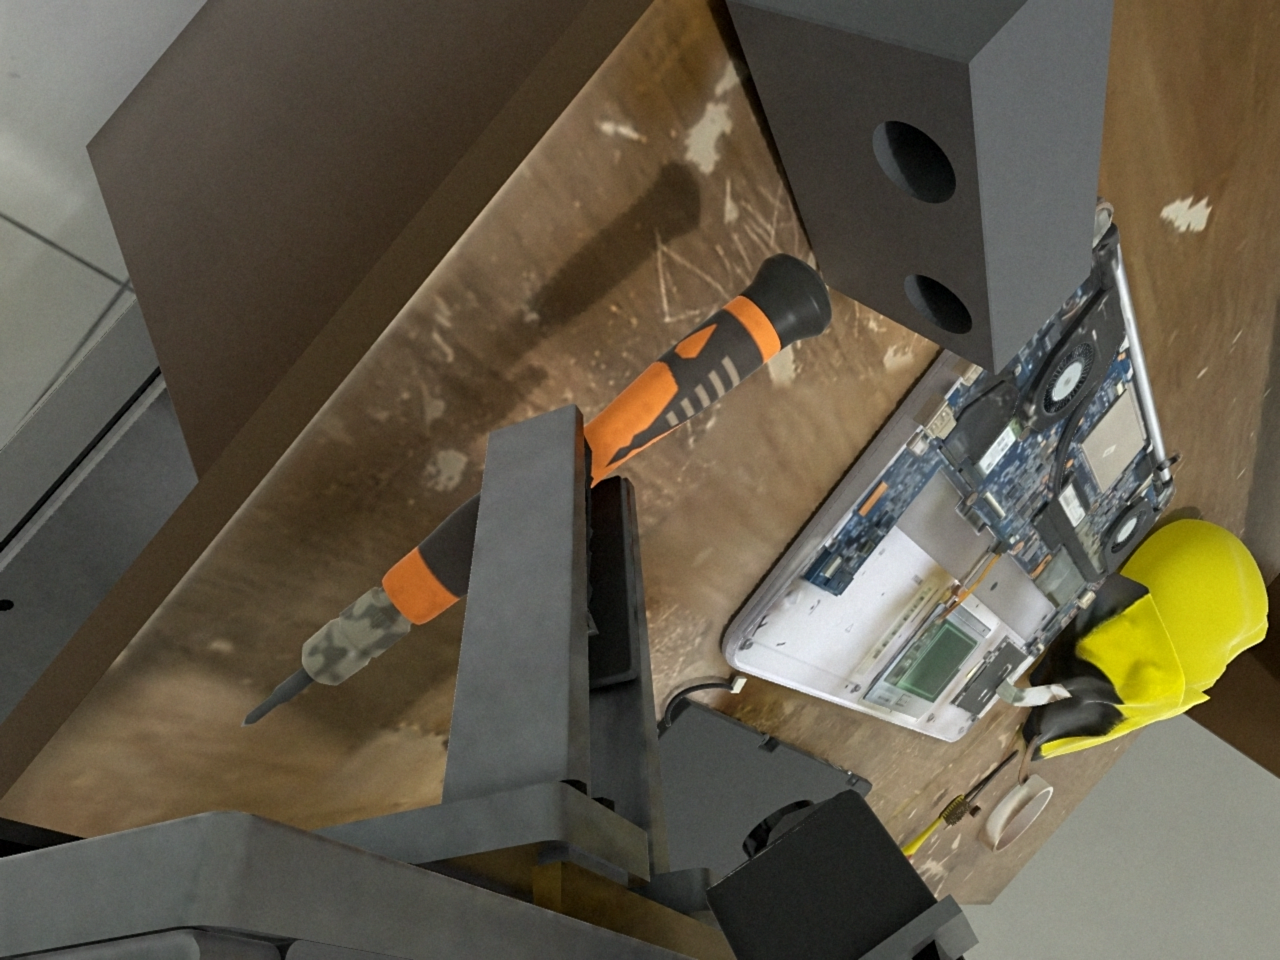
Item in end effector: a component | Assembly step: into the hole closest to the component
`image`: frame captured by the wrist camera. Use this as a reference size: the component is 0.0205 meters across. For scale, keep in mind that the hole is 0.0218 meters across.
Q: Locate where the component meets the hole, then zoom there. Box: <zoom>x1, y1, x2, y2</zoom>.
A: <zoom>520, 30, 1030, 540</zoom>
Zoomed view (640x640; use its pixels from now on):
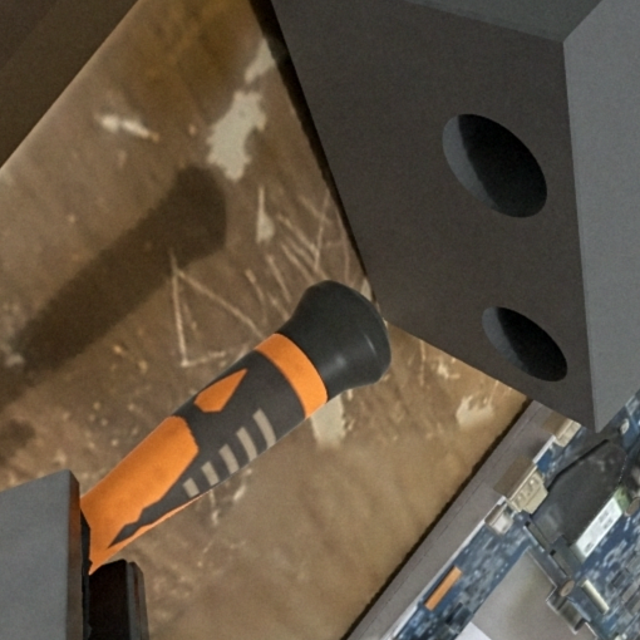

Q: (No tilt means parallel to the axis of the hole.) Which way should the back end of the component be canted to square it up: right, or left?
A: It should be canted right.

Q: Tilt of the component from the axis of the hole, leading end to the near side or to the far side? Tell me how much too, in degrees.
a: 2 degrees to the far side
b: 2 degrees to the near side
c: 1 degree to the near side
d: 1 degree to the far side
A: a

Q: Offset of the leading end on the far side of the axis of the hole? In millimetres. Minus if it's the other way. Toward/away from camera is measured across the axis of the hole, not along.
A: 6.2

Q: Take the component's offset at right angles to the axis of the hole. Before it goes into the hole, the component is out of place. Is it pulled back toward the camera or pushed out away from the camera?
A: Pushed out
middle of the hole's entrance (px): (493,167)
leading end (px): (370,313)
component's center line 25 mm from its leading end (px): (259,399)
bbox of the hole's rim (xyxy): [442, 113, 546, 217]
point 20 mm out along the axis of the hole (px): (413,252)
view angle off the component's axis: 68 degrees
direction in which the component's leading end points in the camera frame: [0.79, -0.62, 0.06]
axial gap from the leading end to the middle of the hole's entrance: 30.2 mm
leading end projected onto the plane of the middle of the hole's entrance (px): (487,189)
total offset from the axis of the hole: 6.5 mm
